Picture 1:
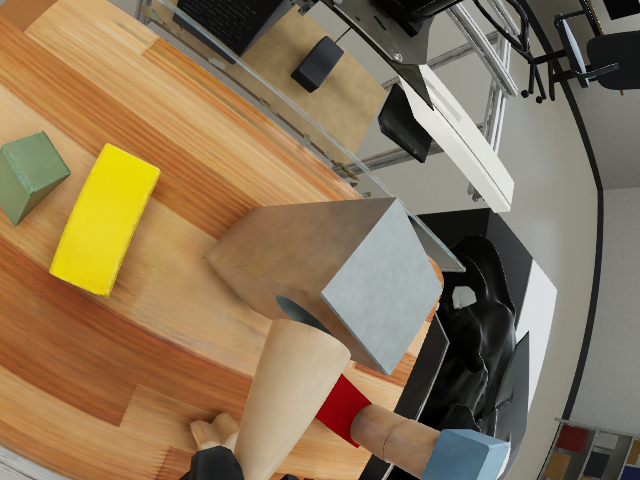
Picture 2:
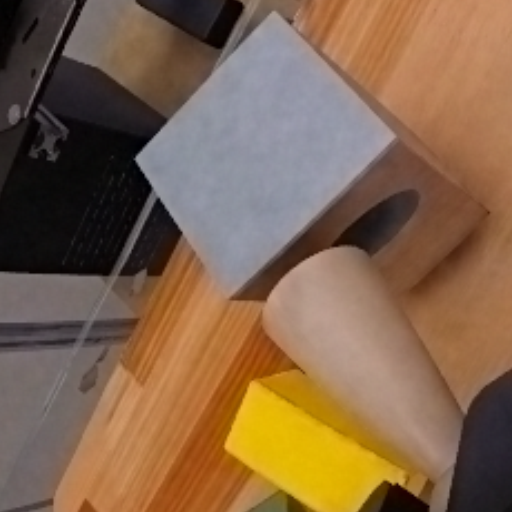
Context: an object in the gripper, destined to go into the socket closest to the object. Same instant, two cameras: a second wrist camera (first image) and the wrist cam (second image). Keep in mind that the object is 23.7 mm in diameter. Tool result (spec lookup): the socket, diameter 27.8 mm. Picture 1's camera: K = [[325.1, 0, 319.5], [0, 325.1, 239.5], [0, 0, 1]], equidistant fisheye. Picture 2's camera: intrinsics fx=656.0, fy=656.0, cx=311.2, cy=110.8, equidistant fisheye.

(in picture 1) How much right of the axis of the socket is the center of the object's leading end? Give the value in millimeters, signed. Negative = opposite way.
5.1

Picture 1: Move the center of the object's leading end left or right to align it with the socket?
Left

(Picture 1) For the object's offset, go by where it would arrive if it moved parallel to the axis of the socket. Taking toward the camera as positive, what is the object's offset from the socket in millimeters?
23.9 mm

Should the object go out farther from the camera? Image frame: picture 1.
Yes

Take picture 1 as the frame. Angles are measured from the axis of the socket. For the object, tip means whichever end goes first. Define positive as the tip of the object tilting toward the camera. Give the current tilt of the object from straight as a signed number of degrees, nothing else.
-9.1

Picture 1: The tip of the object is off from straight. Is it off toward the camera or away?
away

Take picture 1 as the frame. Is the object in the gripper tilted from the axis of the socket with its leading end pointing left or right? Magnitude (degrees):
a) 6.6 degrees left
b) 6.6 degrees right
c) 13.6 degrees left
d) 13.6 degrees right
c

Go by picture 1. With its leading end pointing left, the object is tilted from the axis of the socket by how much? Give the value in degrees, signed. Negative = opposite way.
13.6
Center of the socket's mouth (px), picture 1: (305, 321)
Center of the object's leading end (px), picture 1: (310, 341)
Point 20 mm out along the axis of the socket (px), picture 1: (269, 364)
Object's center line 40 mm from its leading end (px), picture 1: (248, 474)
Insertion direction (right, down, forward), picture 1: [0.61, -0.68, 0.41]
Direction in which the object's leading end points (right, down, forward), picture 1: [0.37, -0.73, 0.57]
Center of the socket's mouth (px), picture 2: (370, 235)
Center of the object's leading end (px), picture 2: (318, 295)
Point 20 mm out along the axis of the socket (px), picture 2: (430, 304)
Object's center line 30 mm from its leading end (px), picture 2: (415, 415)
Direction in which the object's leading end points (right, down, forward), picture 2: [-0.51, -0.49, 0.70]
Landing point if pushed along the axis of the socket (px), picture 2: (291, 261)
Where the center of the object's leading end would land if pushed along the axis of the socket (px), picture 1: (328, 318)
